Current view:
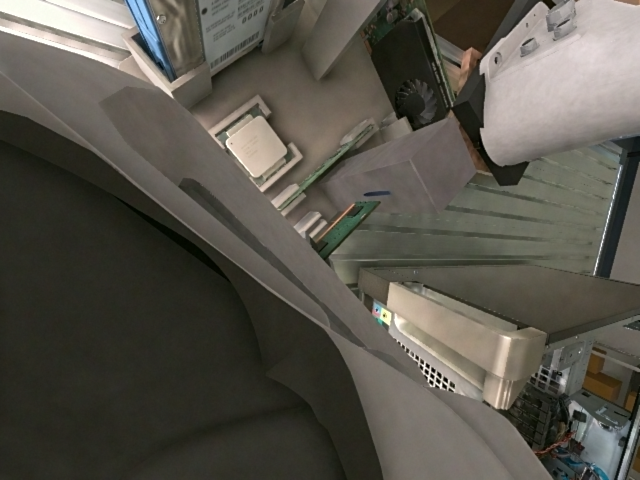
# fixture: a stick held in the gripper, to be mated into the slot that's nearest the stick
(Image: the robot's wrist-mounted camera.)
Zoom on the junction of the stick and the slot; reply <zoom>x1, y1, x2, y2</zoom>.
<zoom>290, 150, 420, 280</zoom>
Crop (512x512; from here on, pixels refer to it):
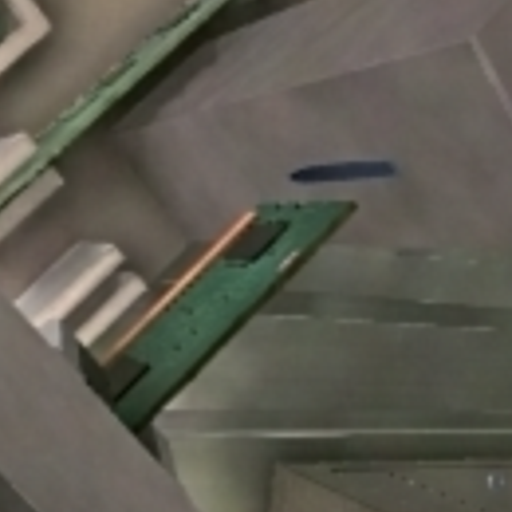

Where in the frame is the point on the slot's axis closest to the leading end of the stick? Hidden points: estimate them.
(291, 217)

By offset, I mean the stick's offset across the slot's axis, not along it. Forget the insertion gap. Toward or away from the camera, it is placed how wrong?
Too much toward the camera

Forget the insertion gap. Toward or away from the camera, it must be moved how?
Away from the camera

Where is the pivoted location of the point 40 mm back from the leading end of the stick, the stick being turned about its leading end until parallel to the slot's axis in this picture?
(156, 354)

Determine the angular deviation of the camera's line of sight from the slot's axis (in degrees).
60°

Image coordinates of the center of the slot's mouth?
(336, 172)

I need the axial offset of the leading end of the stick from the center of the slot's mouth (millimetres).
13.5 mm

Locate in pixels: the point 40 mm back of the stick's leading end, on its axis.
(155, 355)

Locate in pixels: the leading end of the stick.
(304, 204)

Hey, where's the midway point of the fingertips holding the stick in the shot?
(76, 396)

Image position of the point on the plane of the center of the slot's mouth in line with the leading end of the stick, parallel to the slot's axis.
(351, 157)

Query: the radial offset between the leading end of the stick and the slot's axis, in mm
7.7 mm
